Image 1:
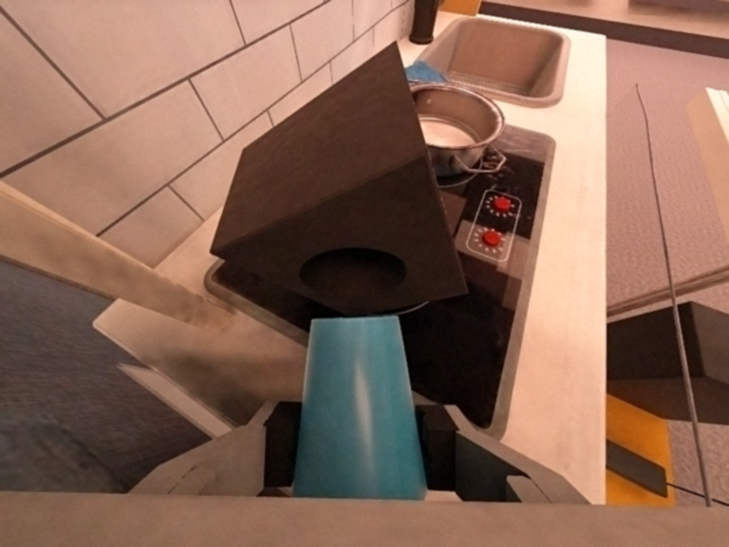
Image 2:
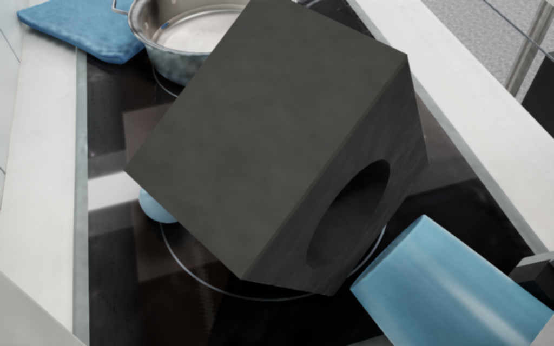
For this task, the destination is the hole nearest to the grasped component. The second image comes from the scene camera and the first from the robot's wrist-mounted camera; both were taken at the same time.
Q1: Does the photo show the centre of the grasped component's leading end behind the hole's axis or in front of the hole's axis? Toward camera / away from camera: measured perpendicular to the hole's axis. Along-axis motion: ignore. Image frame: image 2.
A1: Behind

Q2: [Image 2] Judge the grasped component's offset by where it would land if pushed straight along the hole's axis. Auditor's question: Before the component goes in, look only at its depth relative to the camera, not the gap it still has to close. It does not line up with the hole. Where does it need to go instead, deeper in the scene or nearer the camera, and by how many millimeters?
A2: Nearer the camera, 4 mm

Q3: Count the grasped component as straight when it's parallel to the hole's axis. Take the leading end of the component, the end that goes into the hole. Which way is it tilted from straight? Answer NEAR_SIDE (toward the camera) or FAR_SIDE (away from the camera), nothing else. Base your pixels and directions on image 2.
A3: NEAR_SIDE

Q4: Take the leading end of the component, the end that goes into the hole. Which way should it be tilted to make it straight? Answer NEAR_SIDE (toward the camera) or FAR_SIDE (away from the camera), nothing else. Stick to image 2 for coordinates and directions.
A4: FAR_SIDE

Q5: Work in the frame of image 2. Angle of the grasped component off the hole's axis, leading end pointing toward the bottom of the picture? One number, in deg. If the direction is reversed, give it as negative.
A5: -8.6

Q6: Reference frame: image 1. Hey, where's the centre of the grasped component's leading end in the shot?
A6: (355, 317)

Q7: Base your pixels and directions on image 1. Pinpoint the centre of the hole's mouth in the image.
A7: (353, 277)

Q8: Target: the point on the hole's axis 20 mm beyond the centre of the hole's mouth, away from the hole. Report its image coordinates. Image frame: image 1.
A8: (355, 329)

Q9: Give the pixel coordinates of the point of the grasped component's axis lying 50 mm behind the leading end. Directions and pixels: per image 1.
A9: (359, 471)

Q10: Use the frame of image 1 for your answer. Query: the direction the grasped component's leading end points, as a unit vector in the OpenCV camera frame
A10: [-0.04, -0.98, 0.19]

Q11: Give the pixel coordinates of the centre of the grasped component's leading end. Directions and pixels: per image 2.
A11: (386, 251)

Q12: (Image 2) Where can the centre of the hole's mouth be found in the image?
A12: (350, 216)

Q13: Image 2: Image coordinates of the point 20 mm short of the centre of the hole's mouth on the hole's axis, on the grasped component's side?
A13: (405, 255)

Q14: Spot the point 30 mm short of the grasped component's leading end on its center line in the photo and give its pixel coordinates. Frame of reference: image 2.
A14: (464, 327)

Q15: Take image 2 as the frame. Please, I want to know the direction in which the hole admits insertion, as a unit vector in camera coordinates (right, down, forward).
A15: [-0.71, -0.52, 0.47]

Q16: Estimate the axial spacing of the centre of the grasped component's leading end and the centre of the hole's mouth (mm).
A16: 14 mm

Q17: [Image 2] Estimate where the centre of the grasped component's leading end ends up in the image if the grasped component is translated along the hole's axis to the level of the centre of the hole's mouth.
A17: (348, 224)

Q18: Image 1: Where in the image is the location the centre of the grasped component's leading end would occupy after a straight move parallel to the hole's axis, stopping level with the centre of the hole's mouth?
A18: (354, 282)
